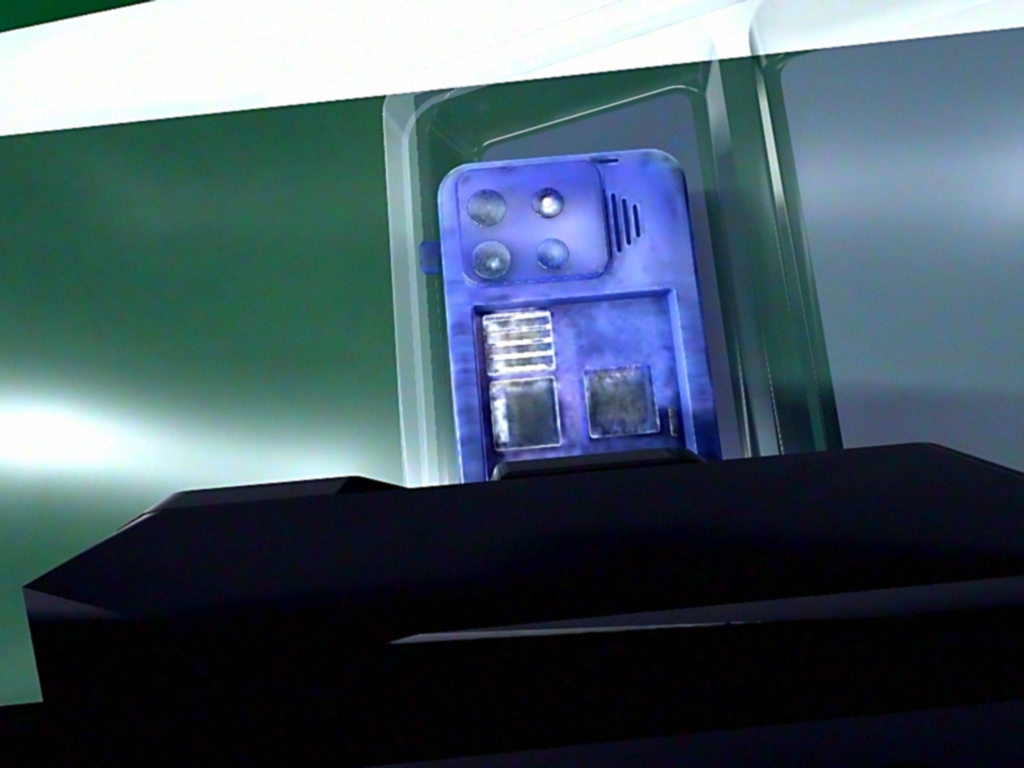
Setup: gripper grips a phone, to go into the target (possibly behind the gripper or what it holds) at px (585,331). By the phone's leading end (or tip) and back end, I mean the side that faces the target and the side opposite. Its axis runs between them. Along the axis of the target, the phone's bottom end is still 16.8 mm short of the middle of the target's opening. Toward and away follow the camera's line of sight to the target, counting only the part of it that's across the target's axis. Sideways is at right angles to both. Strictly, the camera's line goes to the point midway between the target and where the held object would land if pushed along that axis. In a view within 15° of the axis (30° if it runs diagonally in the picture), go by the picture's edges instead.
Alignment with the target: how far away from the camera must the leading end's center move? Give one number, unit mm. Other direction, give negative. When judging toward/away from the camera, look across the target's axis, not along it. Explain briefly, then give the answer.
Leading end at (571, 452), target at (585, 331)
Gap along the axis ≈ 16.8 mm
Pushed straight in, it lands at (589, 453)
Its miss has a component of 52.9 px towards the camera
Scale that way ≈ 3.82 px/mm
Offset = 52.9 / 3.82 = 13.8 mm
Answer: 13.8

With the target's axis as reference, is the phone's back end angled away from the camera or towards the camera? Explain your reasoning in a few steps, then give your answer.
Leading end at (571, 452)
10 mm back along its center line: (575, 452)
If it were straight, that would be at (558, 452)
The difference has a component of 15.1 px towards the camera
At about 4.65 px/mm, that's 15.1 / 4.65 = 3.2 mm
Its back end leans asin(3.2 / 10) = 19° that way, so its leading end points away from the camera
Answer: Towards

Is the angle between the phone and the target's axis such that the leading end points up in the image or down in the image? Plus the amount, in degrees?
9° down

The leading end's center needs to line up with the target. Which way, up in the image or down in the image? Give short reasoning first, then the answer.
Leading end at (571, 452), target at (585, 331)
Gap along the axis ≈ 16.8 mm
Pushed straight in, it lands at (589, 453)
Its miss has a component of 110.9 px down in the image
Scale that way ≈ 3.94 px/mm
Offset = 110.9 / 3.94 = 28.1 mm
Answer: Up

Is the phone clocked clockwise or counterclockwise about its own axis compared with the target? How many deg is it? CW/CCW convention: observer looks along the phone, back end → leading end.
0°
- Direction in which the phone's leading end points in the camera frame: [0.00, 0.13, 0.99]
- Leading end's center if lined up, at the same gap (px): (567, 316)
